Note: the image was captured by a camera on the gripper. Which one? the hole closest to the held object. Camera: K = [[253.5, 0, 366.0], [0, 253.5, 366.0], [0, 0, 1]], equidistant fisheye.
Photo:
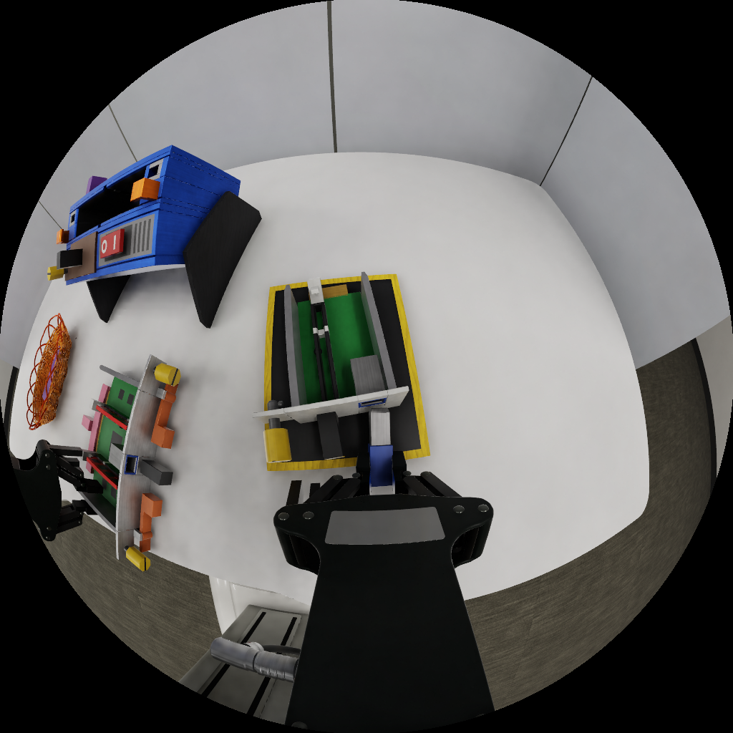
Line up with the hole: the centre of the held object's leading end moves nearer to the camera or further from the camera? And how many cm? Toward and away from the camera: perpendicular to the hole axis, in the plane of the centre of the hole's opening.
Unclear from this view: somewhere between 1.5 cm nearer and 0.3 cm nearer. I'd look again from closer, or from another side.
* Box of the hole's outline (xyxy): [361, 398, 384, 407]
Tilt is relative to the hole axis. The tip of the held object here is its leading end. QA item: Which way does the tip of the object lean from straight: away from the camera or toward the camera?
The tip leans 12.3° toward the camera.
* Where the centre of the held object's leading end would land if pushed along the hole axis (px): (378, 404)
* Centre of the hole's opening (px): (372, 403)
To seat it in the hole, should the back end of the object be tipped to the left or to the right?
right
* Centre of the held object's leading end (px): (378, 407)
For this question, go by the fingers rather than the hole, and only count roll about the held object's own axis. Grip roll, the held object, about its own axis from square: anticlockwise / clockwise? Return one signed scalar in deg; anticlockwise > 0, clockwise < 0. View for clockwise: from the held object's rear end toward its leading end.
-7.3
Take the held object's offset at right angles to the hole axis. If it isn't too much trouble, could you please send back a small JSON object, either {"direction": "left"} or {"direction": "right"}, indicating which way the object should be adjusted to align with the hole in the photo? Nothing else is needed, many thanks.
{"direction": "left"}
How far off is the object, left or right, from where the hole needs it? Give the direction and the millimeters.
3 mm right
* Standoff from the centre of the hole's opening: 0.3 cm
